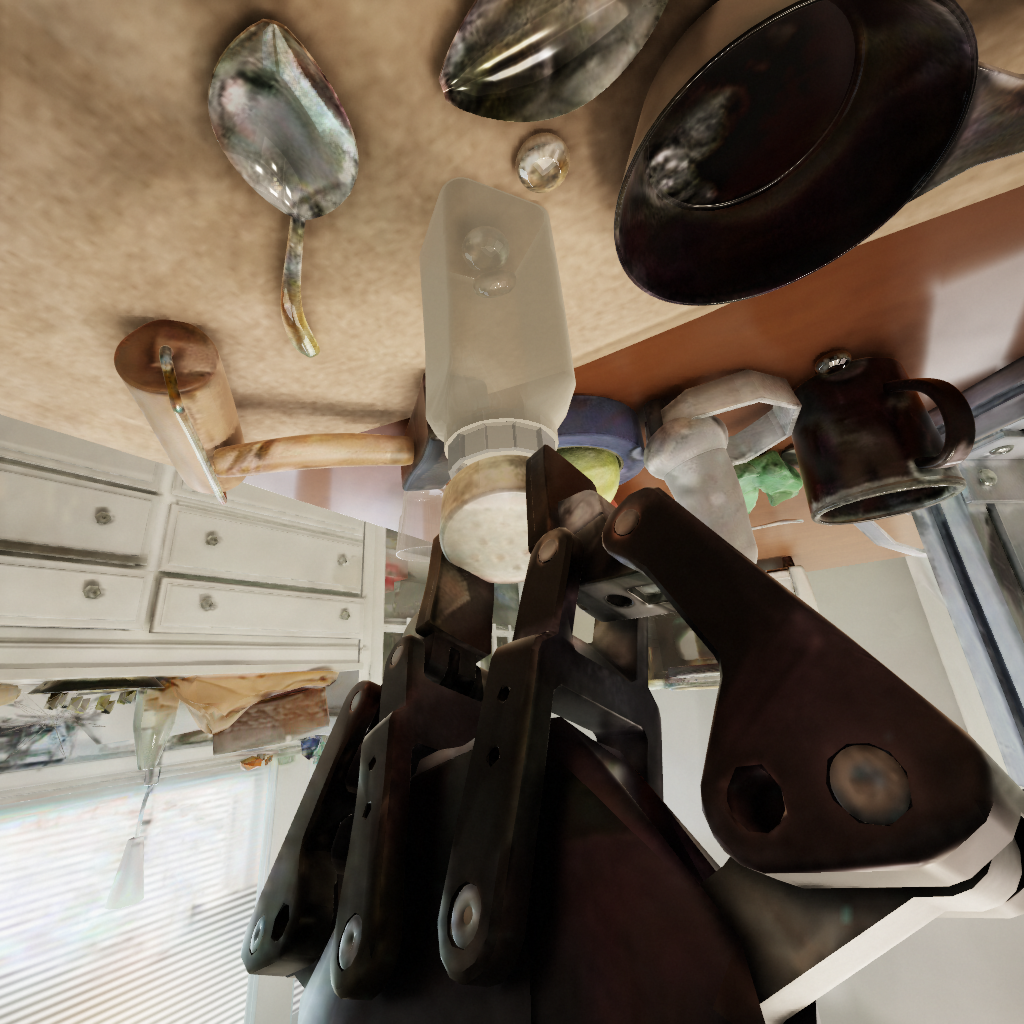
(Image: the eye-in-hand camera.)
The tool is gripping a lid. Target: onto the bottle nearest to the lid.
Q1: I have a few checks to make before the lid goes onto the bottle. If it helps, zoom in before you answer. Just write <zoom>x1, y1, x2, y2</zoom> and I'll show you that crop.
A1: <zoom>400, 390, 610, 600</zoom>
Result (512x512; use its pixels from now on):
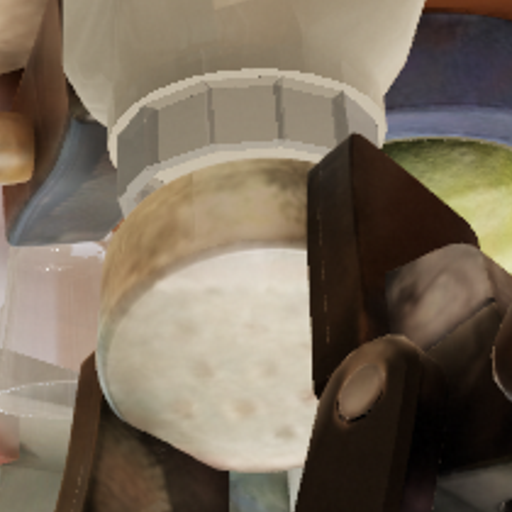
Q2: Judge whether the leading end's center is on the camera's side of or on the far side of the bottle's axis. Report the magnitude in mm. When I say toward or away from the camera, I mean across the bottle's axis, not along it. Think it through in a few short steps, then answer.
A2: Leading end at (260, 279), bottle at (252, 202)
Gap along the axis ≈ 11.5 mm
Pushed straight on, it lands at (253, 197)
Its miss has a component of 4.9 px towards the camera
Scale that way ≈ 3.16 px/mm
Offset = 4.9 / 3.16 = 1.6 mm
=> 1.6 mm to the camera's side
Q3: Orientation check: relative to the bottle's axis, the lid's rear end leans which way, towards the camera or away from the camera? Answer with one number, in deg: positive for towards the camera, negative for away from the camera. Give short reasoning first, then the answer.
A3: If it were straight, the lid would be seen about 69° from end-on
It's seen about 44° from end-on
Its rear end leans 69 - 44 = 25° towards the camera, so its leading end points away from the camera
=> 25
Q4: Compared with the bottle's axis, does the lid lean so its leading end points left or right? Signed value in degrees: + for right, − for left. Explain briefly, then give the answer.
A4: Leading end at (260, 279)
10 mm back along its center line: (264, 336)
If it were straight, that would be at (265, 353)
The difference has a component of 0.0 px left
At about 8.07 px/mm, that's 0.0 / 8.07 = 0.0 mm
Its rear end leans asin(0.0 / 10) = 0° that way
=> 0
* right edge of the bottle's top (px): (384, 192)
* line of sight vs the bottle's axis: 65°
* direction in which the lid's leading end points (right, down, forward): [-0.06, -0.71, 0.70]
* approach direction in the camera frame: [-0.08, -0.94, 0.34]
